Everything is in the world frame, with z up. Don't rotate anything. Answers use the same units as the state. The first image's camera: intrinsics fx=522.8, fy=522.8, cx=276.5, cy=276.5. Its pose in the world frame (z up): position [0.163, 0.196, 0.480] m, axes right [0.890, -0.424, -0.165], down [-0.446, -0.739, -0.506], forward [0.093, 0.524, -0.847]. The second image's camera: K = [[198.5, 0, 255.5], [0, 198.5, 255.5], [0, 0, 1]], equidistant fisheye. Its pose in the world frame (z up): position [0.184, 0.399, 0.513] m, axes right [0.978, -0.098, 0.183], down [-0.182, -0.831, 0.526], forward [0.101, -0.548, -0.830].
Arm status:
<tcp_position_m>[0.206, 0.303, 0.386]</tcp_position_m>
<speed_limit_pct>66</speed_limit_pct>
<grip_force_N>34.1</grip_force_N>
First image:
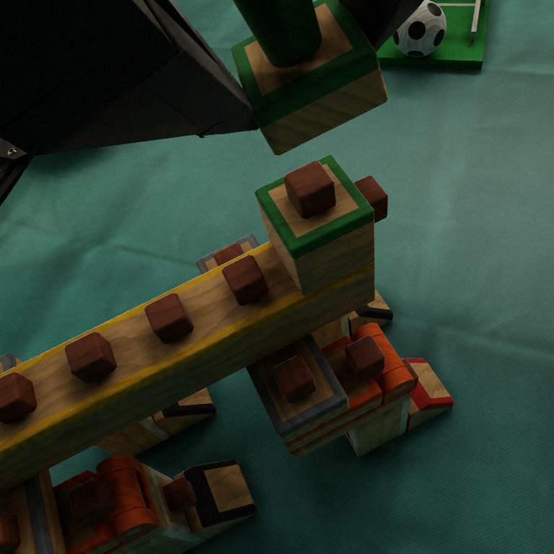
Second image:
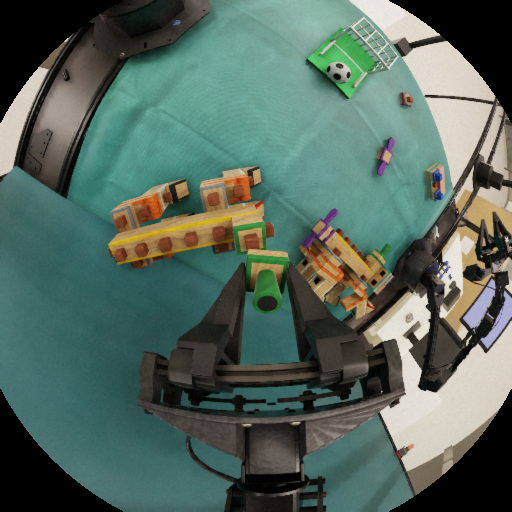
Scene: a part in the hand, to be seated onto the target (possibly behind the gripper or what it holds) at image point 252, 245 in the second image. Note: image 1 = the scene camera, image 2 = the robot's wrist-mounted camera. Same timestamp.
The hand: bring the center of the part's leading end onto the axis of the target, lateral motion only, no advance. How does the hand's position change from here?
[-0.005, 0.003, 0.000]
